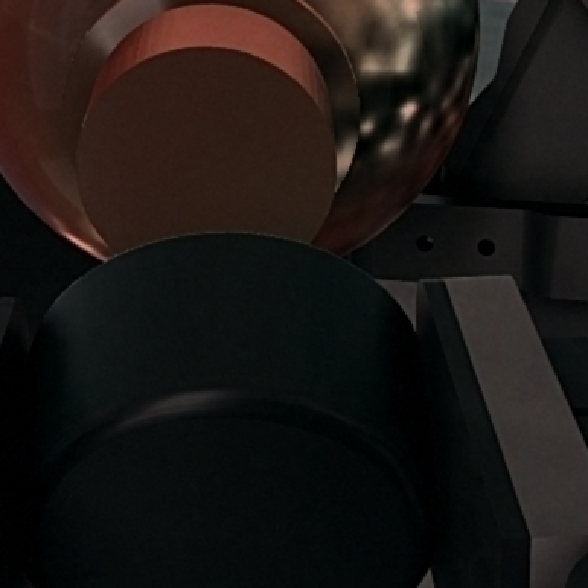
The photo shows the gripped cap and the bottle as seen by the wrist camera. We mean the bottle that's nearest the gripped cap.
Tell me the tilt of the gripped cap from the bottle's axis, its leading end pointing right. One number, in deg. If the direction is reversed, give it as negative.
-2.3

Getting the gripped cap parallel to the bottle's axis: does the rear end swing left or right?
left

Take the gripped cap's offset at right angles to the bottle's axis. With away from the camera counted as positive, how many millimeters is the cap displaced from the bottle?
3.9 mm

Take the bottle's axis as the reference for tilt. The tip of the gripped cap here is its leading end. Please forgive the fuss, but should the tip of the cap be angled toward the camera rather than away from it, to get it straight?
No

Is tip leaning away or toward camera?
toward
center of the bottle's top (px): [206, 171]
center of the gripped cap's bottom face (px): [225, 381]
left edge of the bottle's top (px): [74, 163]
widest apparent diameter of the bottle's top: 262 px
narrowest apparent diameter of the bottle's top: 242 px
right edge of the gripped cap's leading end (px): [422, 388]
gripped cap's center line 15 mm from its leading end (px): [226, 533]
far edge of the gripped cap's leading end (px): [214, 512]
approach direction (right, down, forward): [0.02, -0.40, 0.92]
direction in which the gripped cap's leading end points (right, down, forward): [-0.01, -0.62, 0.78]

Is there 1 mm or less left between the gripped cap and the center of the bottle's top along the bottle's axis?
no
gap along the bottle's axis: 32.9 mm
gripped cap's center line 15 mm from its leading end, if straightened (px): [221, 491]
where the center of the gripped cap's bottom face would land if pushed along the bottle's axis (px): [233, 210]
